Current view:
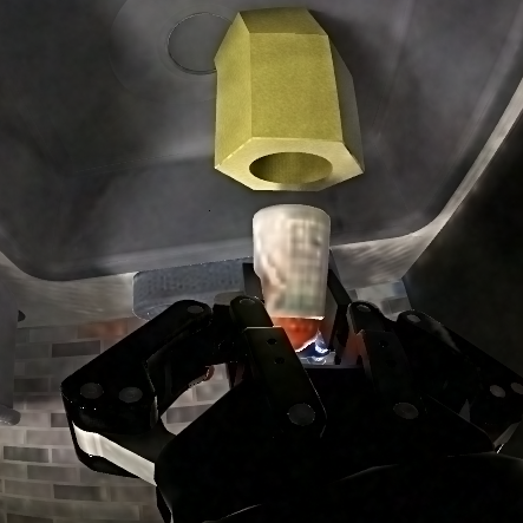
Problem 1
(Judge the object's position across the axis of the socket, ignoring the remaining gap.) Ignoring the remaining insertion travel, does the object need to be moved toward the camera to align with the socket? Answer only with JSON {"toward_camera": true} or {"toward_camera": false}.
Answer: {"toward_camera": true}
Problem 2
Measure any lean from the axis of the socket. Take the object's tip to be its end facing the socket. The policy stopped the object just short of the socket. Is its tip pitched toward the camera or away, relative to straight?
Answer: Its tip is pitched away from the camera.
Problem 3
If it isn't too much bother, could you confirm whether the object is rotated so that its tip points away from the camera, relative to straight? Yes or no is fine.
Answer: Yes
